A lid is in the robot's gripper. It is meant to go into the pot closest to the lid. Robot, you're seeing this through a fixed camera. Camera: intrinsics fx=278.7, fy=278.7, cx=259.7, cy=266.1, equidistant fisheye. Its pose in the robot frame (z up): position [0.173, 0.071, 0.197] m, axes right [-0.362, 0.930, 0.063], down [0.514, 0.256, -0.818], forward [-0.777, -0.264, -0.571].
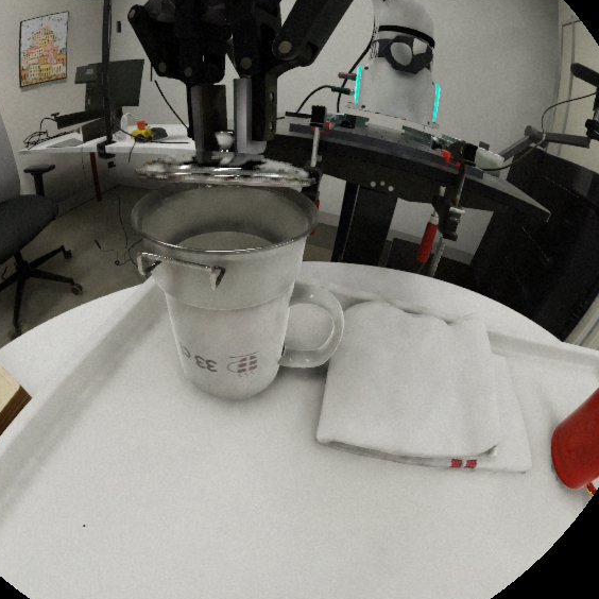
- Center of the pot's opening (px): [224, 202]
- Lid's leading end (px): [223, 177]
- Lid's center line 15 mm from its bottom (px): [225, 148]
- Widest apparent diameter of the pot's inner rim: 180 px
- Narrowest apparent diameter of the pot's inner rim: 72 px
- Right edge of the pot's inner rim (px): [312, 204]
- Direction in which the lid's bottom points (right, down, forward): [-0.09, 0.93, 0.37]
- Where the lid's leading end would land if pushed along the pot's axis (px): [223, 202]
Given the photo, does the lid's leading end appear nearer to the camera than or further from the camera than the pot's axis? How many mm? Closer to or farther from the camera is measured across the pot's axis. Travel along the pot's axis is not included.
0.4 mm further
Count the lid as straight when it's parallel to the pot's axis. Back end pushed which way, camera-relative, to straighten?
Toward the camera.
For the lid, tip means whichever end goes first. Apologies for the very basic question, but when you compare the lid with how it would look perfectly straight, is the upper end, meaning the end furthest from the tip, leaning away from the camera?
Yes
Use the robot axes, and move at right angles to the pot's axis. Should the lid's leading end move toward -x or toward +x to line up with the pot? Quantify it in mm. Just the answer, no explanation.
0.0 mm
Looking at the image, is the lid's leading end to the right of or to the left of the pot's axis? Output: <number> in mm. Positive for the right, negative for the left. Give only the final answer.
-0.9
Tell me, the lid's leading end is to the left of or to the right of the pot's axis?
Left
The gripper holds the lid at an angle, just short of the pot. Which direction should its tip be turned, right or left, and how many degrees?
Right, 3 degrees
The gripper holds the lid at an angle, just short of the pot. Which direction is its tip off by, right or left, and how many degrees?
Left, 3 degrees
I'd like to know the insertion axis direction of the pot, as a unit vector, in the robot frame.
[0.00, 0.00, -1.00]
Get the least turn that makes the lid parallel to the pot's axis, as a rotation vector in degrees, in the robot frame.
[-3, 13, 0]
